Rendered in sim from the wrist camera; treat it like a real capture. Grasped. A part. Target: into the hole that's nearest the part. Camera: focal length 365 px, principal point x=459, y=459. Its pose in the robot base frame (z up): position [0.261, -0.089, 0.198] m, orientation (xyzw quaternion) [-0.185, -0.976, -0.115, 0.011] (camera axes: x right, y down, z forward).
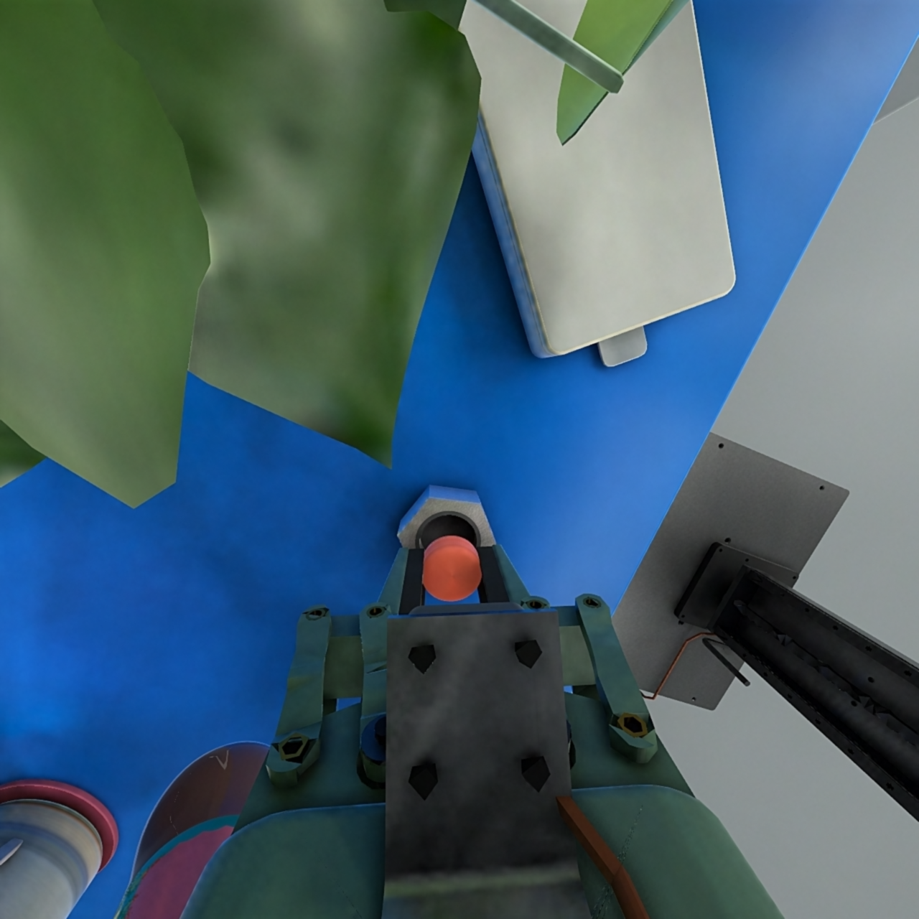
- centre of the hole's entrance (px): x=448, y=542
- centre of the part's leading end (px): x=450, y=560
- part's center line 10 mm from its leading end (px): x=451, y=570
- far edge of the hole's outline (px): x=450, y=568
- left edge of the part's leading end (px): x=422, y=563
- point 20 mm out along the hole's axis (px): x=449, y=560
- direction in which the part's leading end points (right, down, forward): [-0.08, -0.20, 0.98]
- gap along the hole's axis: 11 mm
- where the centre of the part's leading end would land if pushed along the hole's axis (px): x=449, y=549

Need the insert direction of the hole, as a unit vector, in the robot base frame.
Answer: [0.00, 0.00, -1.00]

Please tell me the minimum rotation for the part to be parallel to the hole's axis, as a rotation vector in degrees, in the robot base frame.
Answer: [-1, 1, 0]

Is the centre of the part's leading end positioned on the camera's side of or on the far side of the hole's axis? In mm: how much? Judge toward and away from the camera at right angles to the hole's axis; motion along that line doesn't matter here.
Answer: far side, 5 mm

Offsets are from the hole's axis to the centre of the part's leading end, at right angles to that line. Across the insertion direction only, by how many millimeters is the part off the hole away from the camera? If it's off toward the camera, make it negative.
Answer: +5 mm

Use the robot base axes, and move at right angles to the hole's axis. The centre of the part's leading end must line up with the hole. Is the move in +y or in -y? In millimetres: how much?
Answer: -y, 4 mm
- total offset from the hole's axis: 5 mm
